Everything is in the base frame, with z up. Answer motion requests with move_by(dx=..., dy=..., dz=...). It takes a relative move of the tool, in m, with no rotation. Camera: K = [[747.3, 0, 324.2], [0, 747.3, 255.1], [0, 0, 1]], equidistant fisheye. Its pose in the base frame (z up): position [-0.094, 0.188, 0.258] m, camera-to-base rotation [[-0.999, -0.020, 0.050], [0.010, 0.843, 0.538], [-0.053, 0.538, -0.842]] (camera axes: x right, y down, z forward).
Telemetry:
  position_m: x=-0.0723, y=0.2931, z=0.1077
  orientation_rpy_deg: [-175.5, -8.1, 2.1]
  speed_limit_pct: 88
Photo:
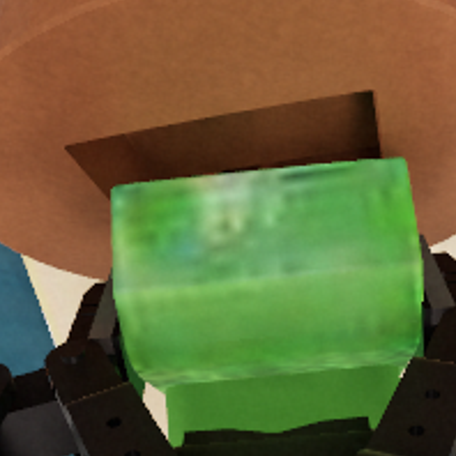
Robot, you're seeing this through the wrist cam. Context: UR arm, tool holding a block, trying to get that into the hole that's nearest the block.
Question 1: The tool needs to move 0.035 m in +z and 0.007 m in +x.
move_by(dx=0.0070, dy=0.0000, dz=0.0350)
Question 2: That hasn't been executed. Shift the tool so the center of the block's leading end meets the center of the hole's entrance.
move_by(dx=0.0031, dy=-0.0120, dz=0.0054)
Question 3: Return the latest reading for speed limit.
88%
